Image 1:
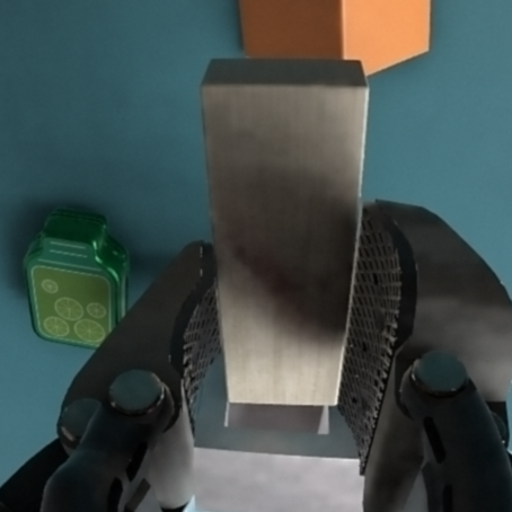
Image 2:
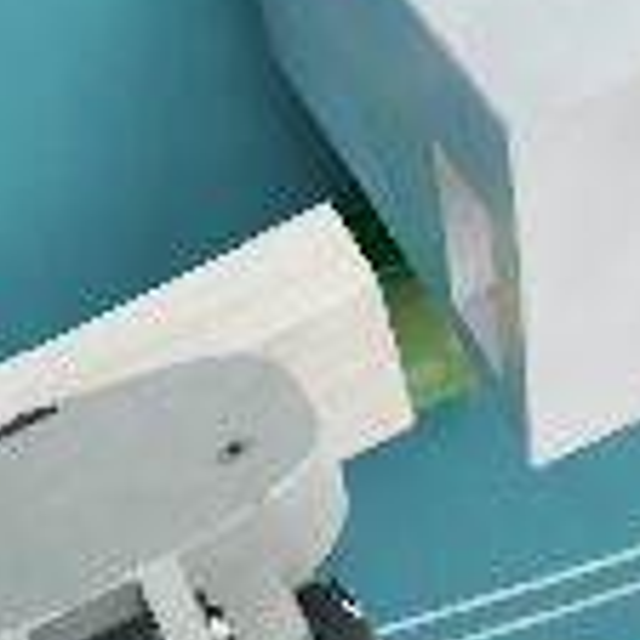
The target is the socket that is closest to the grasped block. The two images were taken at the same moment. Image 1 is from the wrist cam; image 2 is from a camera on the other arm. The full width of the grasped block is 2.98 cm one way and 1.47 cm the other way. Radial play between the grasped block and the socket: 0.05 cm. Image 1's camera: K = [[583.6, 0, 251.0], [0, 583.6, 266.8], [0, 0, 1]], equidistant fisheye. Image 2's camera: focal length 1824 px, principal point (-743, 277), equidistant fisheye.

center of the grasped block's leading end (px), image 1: (282, 384)
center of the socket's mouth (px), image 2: (469, 262)
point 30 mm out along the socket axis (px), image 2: (261, 354)

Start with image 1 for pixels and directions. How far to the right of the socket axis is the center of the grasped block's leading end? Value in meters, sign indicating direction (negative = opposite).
0.0004
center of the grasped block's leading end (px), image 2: (374, 314)
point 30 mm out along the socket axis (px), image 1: (287, 343)

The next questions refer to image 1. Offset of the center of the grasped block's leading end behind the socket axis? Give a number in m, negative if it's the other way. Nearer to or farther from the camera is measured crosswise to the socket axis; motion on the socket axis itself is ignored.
-0.0016
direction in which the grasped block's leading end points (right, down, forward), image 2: [0.81, -0.44, -0.40]
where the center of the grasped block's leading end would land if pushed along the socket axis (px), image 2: (475, 269)
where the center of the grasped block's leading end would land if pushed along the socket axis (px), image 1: (278, 414)
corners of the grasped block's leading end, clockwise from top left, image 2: (328, 198), (377, 279), (416, 425), (372, 346)

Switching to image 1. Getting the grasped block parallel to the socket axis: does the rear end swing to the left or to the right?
right
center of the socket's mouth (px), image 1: (277, 409)
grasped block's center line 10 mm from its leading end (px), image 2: (305, 350)
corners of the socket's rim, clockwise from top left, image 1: (229, 385), (327, 392), (328, 434), (224, 426)
